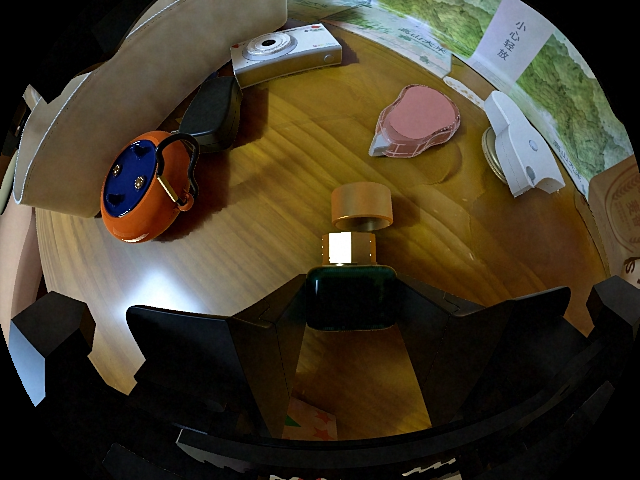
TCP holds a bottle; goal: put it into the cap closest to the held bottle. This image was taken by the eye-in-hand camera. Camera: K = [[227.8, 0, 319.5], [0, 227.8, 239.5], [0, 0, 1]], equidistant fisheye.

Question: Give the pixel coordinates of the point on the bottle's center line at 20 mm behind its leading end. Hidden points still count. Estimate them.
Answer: (349, 276)
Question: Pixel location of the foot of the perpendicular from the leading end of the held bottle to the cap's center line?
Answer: (362, 234)
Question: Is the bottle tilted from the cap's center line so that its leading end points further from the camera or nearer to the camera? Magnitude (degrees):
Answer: 5 degrees nearer
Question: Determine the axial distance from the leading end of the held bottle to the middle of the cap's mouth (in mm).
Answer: 5.2
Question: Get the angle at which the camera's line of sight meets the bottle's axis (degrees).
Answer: 83
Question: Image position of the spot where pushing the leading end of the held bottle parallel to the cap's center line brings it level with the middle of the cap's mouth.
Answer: (348, 223)
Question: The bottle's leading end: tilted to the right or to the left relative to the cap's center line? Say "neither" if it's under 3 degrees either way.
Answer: neither
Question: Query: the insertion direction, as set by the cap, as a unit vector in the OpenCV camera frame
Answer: [0.00, -0.98, 0.19]
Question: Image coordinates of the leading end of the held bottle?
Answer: (348, 234)
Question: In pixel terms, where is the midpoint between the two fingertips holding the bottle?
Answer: (344, 283)
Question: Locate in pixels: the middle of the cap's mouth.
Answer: (362, 224)
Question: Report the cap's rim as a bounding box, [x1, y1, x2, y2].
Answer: [335, 217, 389, 230]
